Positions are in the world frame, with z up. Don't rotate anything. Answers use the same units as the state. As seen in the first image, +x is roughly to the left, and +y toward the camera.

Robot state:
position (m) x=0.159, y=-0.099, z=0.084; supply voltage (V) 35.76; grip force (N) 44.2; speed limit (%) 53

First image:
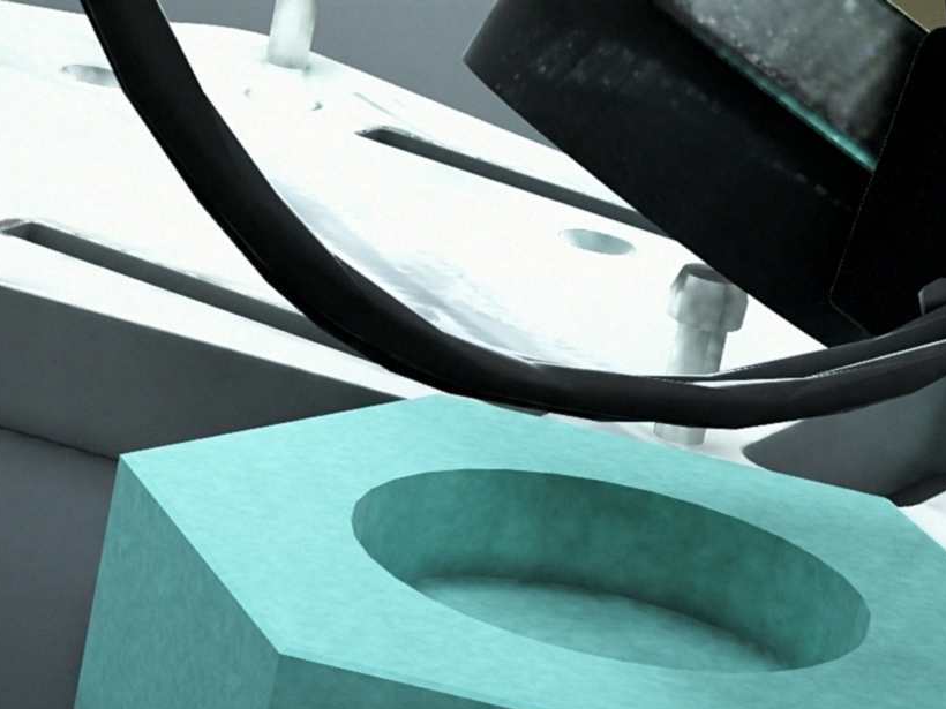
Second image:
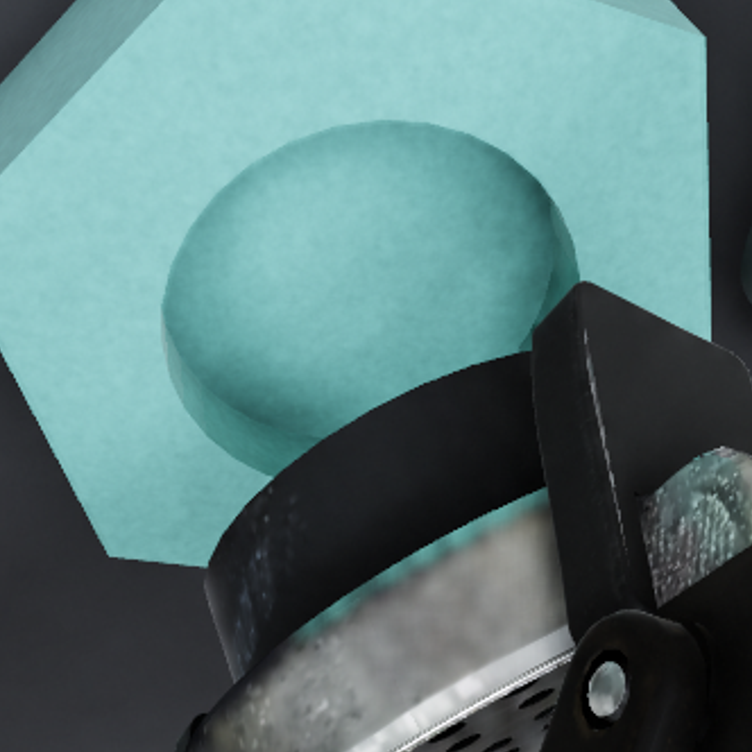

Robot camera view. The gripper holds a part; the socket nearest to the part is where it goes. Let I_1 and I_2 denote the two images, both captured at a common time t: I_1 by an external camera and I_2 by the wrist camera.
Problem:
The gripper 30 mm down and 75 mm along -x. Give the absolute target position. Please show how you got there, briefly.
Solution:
Now at x=0.159, y=-0.099, z=0.084
Move by x=-0.075, y=0.000, z=-0.030
x: 0.159 - 0.075 = 0.084
y: -0.099 + 0.000 = -0.099
z: 0.084 - 0.030 = 0.054
Answer: x=0.084, y=-0.099, z=0.054

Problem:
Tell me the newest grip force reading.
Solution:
44.2 N
